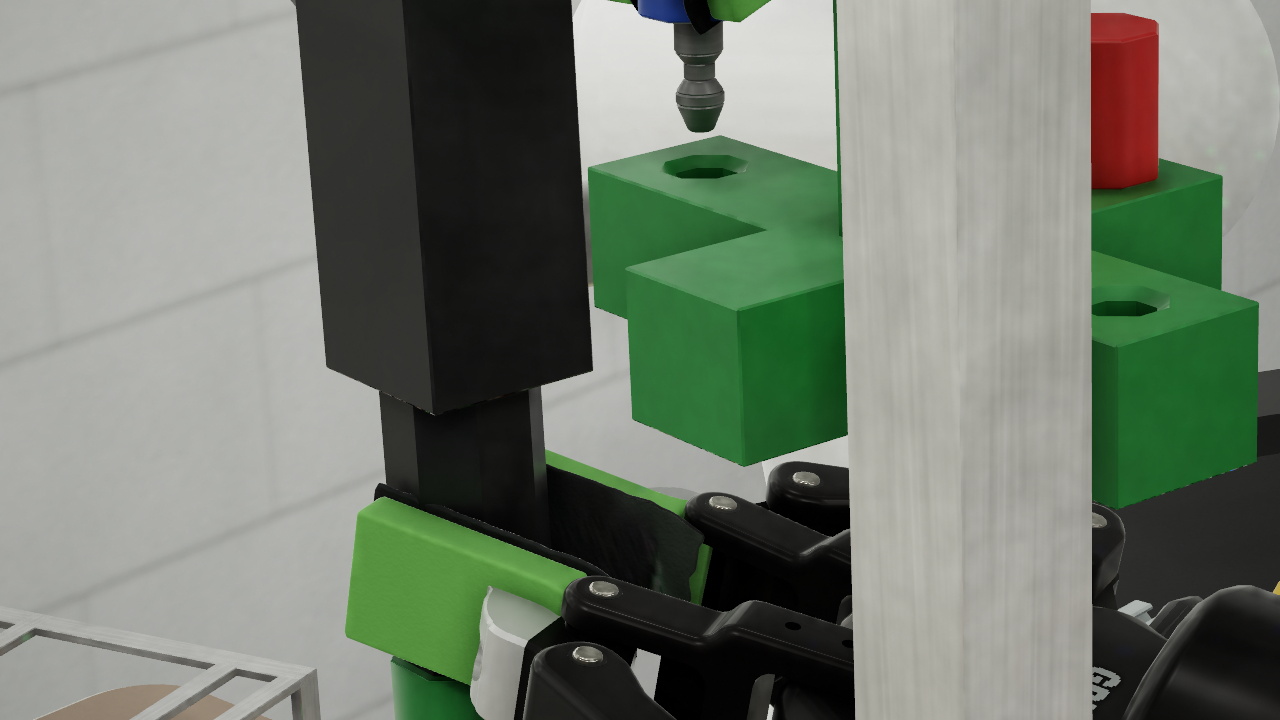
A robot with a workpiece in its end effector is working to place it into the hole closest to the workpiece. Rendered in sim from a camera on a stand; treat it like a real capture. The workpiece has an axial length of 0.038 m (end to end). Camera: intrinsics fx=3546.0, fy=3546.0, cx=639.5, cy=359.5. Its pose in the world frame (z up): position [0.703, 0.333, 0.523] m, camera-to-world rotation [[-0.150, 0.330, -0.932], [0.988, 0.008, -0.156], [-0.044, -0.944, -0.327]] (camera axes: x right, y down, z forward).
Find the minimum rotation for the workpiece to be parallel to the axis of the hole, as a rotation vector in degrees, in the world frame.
[0, 2, 0]
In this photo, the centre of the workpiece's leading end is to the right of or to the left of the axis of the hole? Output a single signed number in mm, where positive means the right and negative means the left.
0
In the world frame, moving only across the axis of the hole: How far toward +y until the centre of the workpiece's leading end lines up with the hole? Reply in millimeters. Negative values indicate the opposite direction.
1
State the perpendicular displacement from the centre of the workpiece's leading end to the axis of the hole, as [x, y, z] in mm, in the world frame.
[7.0, 1.3, 0.0]
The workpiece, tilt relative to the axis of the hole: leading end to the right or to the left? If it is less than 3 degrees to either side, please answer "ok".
ok
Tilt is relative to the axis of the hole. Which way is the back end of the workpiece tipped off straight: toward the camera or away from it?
The back end is tipped away from the camera.
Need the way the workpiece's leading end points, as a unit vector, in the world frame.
[0.04, -0.01, -1.00]
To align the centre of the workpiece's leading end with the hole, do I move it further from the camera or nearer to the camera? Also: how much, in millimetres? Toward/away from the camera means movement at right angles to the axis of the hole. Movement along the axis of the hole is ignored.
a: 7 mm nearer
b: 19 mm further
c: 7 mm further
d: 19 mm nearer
a
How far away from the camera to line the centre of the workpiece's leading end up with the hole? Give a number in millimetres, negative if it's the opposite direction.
-7
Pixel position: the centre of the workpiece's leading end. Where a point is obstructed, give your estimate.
(701, 130)
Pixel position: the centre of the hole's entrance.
(704, 166)
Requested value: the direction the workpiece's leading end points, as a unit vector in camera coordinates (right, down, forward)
[0.03, 0.96, 0.29]
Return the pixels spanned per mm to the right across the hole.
7.1
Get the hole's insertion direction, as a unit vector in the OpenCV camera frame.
[0.04, 0.94, 0.33]
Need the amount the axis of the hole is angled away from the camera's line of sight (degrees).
74
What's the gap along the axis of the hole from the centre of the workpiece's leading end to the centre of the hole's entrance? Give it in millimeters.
3 mm
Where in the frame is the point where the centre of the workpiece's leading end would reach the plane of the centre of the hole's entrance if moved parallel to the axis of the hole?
(702, 153)
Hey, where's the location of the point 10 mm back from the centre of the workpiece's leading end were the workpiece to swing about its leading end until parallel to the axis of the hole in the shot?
(698, 62)
